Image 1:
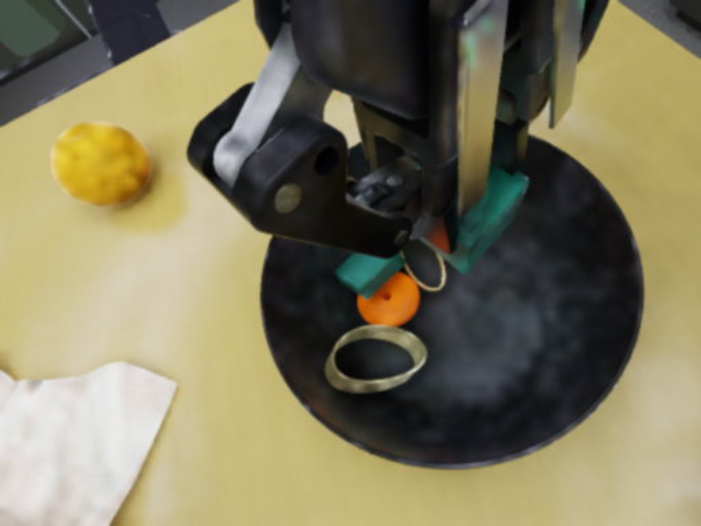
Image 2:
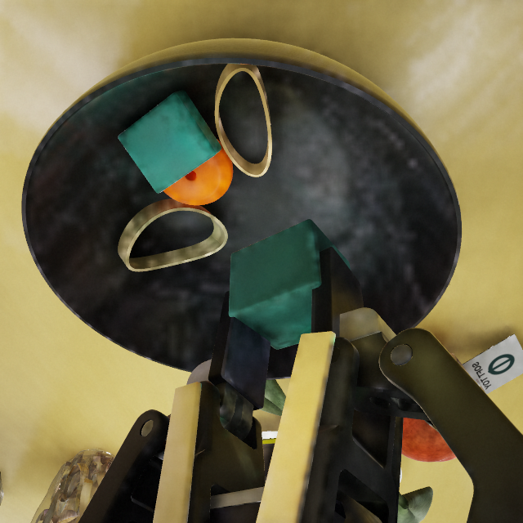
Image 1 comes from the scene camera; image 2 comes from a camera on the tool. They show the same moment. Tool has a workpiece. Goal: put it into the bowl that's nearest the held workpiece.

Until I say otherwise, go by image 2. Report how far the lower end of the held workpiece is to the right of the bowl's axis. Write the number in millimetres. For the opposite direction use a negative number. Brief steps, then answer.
Leading end at [290, 256], bowl at [240, 268]
Gap along the axis ≈ 4.2 mm
Pushed straight in, it lands at [290, 249]
Its miss has a component of 49.1 px to the right
Scale that way ≈ 2.52 px/mm
Offset = 49.1 / 2.52 = 19.5 mm
So: 19.5
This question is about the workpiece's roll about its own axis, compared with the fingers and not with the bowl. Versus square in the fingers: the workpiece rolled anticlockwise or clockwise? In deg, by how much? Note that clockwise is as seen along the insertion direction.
1° anticlockwise
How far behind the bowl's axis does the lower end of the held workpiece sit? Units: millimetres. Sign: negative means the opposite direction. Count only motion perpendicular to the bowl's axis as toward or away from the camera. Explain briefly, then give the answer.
Image 2: leading end at [290, 256], bowl at [240, 268]
Image 1: leading end at [463, 226], bowl at [428, 263]
Let g be the gap along the axis, d the offset away from image 2's camera, and s the offset to the right in image 2
s ≈ 19.5 mm
In image 2 it looks -6.5 mm out along the axis: 0.72 g + 0.69 d - 0.05 s = -6.5
In image 1 it looks 14.0 mm out along the axis: 0.41 g - 0.91 d + 0.05 s = 14.0
Solving: g = 4.2 mm, d = -12.4 mm
So: -12.4
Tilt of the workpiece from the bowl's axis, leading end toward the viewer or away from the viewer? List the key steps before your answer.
Leading end at [290, 256]
20 mm back along its center line: [290, 301]
If it were straight, that would be at [290, 296]
The difference has a component of 5.0 px away from the viewer
At about 1.85 px/mm, that's 5.0 / 1.85 = 2.7 mm
Its tail end leans asin(2.7 / 20) = 8° that way, so its leading end points toward the viewer
So: toward
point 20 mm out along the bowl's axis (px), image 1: [424, 243]
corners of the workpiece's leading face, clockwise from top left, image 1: [462, 180], [517, 216], [464, 276], [412, 236]
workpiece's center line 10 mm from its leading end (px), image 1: [465, 217]
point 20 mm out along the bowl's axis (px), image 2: [236, 307]
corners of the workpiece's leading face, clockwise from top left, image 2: [228, 253], [310, 216], [351, 260], [273, 290]
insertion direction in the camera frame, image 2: [0.04, -0.71, 0.71]
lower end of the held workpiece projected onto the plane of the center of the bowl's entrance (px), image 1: [463, 230]
